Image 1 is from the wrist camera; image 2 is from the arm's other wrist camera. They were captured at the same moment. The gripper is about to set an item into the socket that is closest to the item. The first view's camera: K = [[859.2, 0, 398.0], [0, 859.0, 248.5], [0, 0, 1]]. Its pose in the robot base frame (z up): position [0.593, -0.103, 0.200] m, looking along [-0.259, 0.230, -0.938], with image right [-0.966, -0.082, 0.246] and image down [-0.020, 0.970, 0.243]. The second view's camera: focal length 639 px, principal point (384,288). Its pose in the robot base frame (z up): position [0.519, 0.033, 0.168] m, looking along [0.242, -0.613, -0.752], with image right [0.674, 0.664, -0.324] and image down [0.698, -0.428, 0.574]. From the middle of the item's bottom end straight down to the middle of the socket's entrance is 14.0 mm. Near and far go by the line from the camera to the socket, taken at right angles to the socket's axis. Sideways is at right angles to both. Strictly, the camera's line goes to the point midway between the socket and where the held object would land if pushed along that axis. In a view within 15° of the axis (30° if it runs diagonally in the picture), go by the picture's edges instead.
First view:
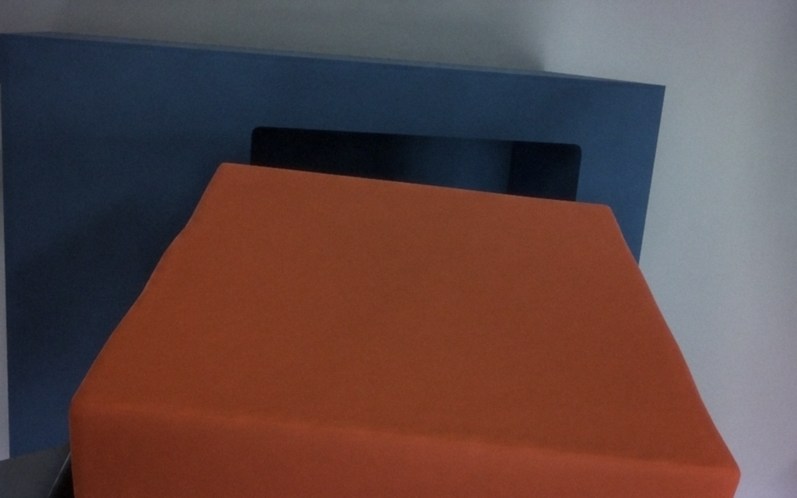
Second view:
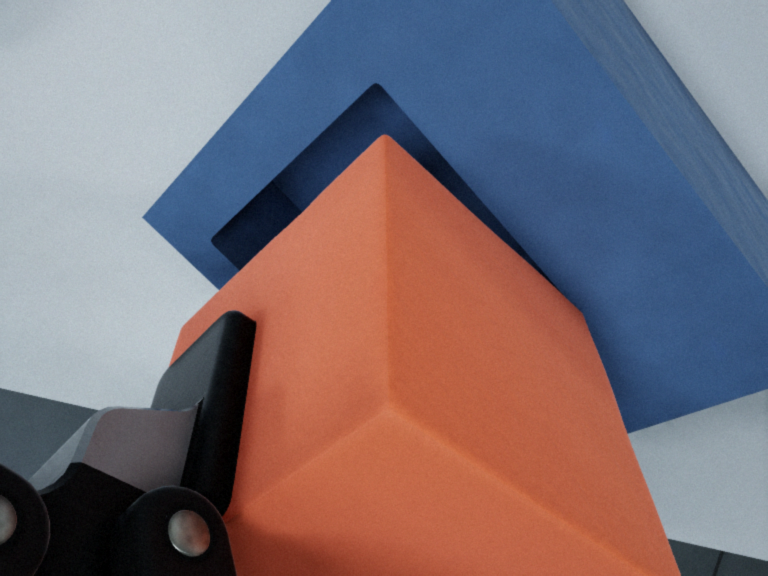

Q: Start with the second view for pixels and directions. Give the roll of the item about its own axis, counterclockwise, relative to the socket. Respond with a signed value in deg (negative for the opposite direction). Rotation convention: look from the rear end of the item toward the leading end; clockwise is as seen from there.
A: 0
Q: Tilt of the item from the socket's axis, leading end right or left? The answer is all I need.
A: left
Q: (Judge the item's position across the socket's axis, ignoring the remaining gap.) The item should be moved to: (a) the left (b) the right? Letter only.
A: a
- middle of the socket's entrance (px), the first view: (410,308)
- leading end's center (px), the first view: (395,353)
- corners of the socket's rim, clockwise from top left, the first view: (251,125), (583,144), (541,459), (236,474)
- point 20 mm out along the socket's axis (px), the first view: (442,346)
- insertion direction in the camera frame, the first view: [-0.25, -0.24, 0.94]
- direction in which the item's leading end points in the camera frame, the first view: [0.03, -0.45, 0.89]
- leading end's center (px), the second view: (382,319)
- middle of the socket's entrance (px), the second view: (374,269)
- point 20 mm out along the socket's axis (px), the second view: (342,322)
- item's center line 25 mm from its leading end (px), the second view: (384,409)
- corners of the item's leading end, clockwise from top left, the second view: (180,326), (384,128), (584,312), (380,447)
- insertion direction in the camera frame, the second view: [0.32, -0.57, 0.75]
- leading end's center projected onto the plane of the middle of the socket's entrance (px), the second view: (402,282)
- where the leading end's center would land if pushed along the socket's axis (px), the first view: (376,325)
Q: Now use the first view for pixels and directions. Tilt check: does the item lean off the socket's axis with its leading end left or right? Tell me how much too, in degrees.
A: 16° right
